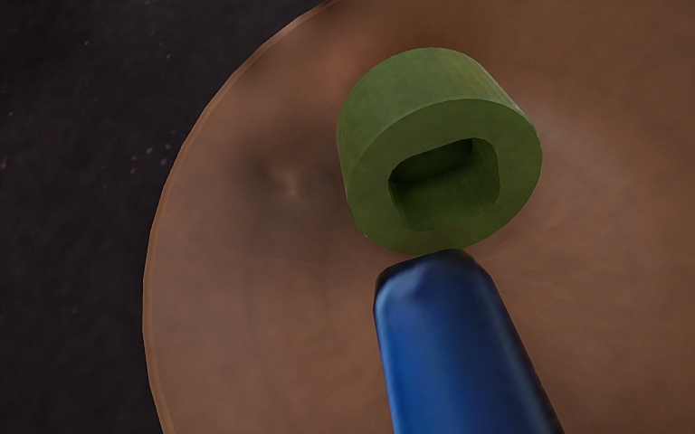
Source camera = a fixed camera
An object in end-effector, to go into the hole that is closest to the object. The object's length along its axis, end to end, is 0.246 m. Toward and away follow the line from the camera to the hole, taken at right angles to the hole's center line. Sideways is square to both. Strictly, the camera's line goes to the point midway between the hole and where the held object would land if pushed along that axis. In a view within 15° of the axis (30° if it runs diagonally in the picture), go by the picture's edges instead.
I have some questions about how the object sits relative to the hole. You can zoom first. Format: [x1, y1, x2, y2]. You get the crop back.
[160, 20, 560, 420]
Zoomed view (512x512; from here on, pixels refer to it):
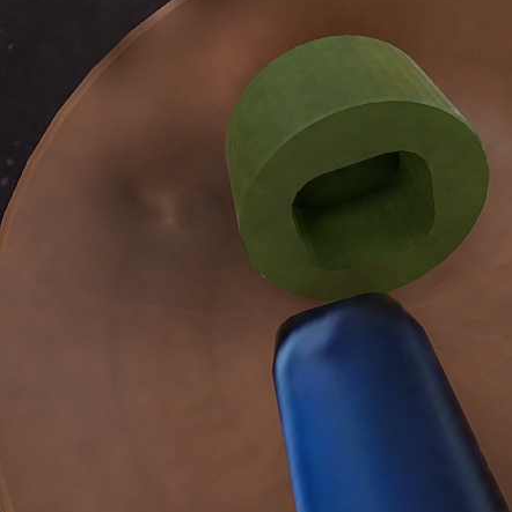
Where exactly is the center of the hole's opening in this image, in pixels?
[364, 215]
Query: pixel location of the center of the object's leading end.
[338, 326]
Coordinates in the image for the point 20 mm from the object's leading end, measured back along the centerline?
[375, 443]
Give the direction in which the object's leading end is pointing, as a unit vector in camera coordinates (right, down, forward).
[-0.14, -0.73, 0.67]
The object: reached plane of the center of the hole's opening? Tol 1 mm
No
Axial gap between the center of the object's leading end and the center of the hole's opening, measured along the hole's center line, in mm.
27.4 mm
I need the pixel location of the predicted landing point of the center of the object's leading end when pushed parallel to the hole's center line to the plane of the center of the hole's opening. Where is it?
[304, 223]
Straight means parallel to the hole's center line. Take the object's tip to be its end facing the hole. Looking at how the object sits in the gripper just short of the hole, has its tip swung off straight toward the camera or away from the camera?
Its tip has swung 6° toward the camera.
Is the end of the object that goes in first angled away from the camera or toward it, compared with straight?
toward
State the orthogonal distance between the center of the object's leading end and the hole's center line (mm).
12.4 mm
